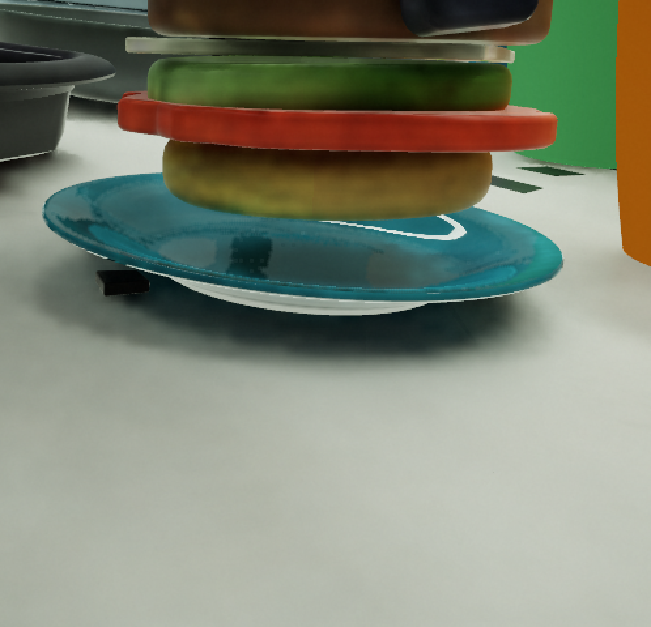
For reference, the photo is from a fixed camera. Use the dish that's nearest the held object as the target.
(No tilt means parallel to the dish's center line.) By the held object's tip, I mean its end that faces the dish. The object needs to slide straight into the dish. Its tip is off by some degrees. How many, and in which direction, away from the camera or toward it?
2 degrees, toward the camera.
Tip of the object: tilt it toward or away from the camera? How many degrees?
Away, 2°
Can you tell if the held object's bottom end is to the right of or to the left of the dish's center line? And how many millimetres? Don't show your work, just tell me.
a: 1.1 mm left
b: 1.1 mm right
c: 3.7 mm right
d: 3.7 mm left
c
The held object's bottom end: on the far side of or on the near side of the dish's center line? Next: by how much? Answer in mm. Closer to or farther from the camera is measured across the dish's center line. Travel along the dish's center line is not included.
2.2 mm to the near side
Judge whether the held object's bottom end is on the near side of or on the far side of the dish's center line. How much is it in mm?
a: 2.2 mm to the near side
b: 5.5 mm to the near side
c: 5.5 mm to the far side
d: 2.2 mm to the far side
a
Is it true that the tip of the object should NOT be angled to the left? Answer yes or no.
no
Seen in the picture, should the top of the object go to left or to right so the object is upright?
right
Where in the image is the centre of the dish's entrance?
(306, 218)
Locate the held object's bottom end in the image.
(327, 198)
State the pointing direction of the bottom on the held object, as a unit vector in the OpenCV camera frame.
[-0.03, 0.96, 0.27]
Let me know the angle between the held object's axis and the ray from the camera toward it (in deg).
81
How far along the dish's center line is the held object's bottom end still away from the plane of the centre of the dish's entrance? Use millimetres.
4.8 mm
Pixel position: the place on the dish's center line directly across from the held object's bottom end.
(308, 194)
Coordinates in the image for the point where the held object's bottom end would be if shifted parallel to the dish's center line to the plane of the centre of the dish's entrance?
(324, 223)
